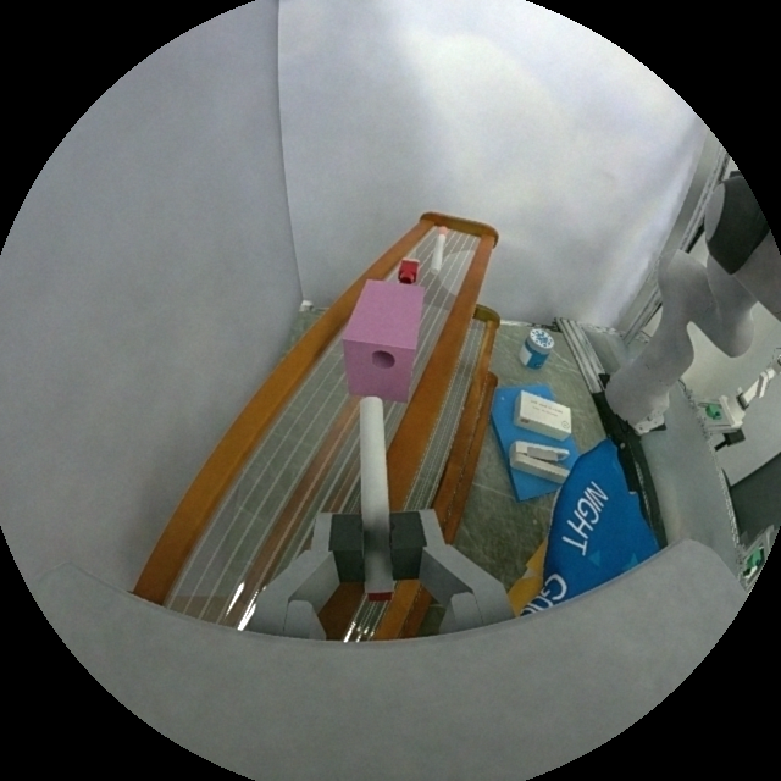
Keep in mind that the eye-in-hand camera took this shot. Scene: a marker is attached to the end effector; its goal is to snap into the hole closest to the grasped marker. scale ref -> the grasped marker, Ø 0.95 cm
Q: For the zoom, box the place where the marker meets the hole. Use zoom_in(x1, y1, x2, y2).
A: zoom_in(320, 330, 500, 510)
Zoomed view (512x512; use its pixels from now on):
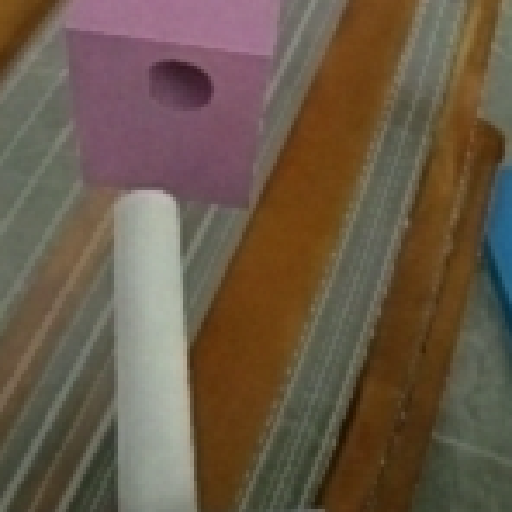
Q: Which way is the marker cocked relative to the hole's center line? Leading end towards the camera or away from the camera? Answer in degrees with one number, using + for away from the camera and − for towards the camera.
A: +4
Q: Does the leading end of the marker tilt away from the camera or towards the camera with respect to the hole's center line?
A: away
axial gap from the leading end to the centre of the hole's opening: 26.0 mm
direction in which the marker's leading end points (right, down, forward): [-0.06, -0.78, 0.62]
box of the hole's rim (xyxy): [142, 59, 214, 110]
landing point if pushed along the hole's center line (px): [176, 86]
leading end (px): [146, 208]
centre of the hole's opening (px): [178, 85]
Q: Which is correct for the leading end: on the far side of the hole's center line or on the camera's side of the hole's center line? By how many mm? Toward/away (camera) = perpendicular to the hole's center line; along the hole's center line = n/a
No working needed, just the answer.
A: 0.1 mm to the far side
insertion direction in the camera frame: [0.16, -0.79, 0.60]
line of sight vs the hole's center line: 48°
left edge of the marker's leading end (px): [115, 206]
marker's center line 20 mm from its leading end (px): [150, 325]
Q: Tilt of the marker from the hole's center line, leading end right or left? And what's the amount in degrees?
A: 12° left
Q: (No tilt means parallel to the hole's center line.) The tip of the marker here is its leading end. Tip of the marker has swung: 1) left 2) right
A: 1
